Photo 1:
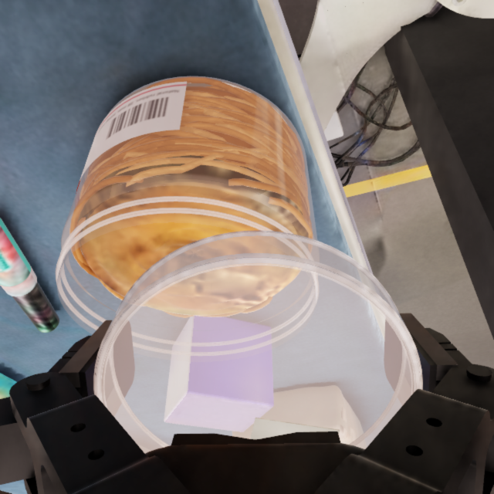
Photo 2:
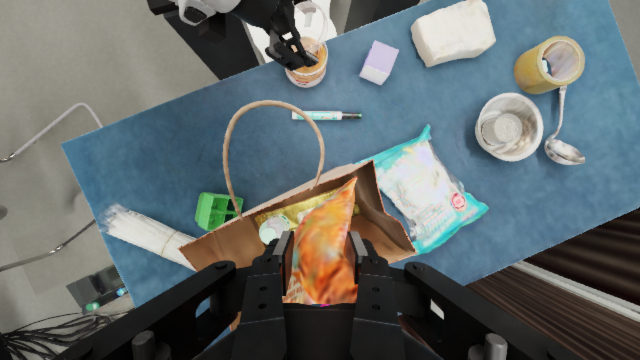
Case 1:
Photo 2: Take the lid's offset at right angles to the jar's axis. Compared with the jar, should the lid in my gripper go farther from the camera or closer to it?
It should go closer to the camera.
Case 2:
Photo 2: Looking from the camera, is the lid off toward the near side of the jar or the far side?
Far side
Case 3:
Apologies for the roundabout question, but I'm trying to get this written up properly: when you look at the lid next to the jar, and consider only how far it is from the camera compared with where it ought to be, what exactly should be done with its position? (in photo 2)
Move it closer to the camera
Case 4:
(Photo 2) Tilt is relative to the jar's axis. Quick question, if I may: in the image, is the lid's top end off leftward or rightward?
It is off 27.2° leftward.
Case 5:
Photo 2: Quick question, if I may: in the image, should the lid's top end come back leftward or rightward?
It should come back 27.2° rightward.
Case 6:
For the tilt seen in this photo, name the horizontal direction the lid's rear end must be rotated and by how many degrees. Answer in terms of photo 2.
Right, 27.2°
